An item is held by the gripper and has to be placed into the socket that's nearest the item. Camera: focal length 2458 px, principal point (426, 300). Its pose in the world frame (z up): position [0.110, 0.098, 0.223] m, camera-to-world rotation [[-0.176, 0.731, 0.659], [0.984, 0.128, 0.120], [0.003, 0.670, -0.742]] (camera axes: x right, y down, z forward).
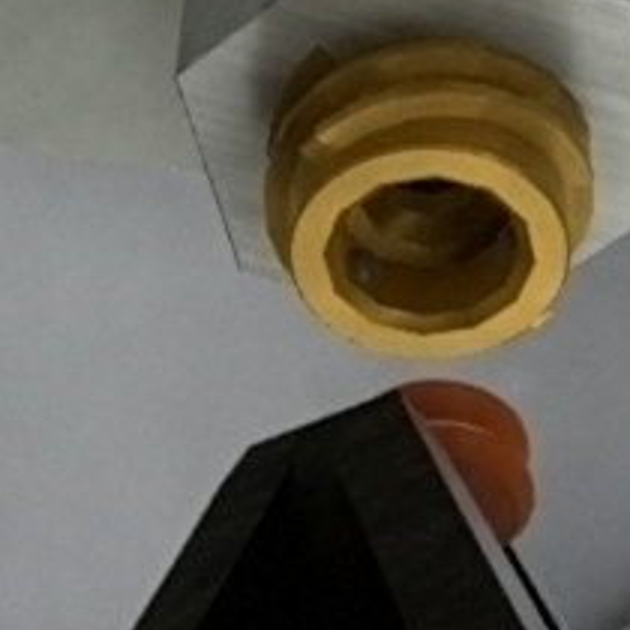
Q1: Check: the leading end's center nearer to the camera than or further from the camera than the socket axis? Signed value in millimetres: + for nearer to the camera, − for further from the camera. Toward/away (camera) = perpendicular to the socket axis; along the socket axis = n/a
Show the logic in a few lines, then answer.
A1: Leading end at (431, 437), socket at (429, 257)
Gap along the axis ≈ 22.8 mm
Pushed straight in, it lands at (429, 202)
Its miss has a component of 54.3 px nearer to the camera
Scale that way ≈ 10.91 px/mm
Offset = 54.3 / 10.91 = 5.0 mm
Answer: +5.0
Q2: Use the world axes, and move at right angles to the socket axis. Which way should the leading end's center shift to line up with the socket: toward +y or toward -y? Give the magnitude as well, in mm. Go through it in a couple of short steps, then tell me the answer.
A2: Move to the right ≈ -0.1 mm, along [-0.18, 0.98, 0.00]
Move further from the camera ≈ 5.0 mm, along [0.98, 0.18, 0.00]
y: -0.1 × 0.98 + 5.0 × 0.18 = 0.8 mm
Answer: 0.8 mm +y
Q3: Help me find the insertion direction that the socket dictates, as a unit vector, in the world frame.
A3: [0.00, 0.00, -1.00]
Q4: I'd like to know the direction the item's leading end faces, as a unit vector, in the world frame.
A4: [0.03, -0.04, -1.00]
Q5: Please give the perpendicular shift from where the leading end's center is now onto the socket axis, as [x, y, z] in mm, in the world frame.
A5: [4.9, 0.9, 0.0]
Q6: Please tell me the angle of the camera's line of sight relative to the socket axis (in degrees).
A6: 41
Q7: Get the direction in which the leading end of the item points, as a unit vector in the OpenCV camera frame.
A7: [-0.05, -0.65, 0.76]
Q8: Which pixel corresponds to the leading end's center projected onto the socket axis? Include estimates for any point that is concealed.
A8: (430, 492)
